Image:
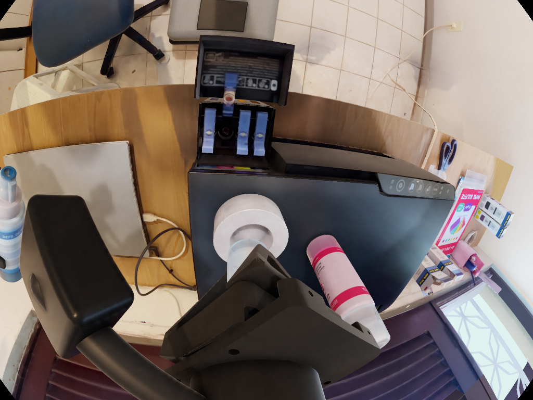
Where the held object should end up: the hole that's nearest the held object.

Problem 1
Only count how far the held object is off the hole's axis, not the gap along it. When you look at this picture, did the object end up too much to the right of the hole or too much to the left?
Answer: left
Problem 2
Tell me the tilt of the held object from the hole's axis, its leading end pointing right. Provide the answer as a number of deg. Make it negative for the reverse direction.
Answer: 3
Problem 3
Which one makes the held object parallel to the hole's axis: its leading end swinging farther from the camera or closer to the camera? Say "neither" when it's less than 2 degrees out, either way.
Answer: Closer
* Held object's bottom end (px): (248, 256)
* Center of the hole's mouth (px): (251, 241)
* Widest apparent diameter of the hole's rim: 44 px
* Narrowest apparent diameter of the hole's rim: 33 px
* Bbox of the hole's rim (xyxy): [229, 224, 273, 257]
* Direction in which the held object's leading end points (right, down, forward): [-0.11, -0.34, 0.94]
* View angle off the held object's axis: 34 degrees
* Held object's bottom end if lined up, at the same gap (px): (253, 253)
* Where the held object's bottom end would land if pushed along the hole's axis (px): (246, 245)
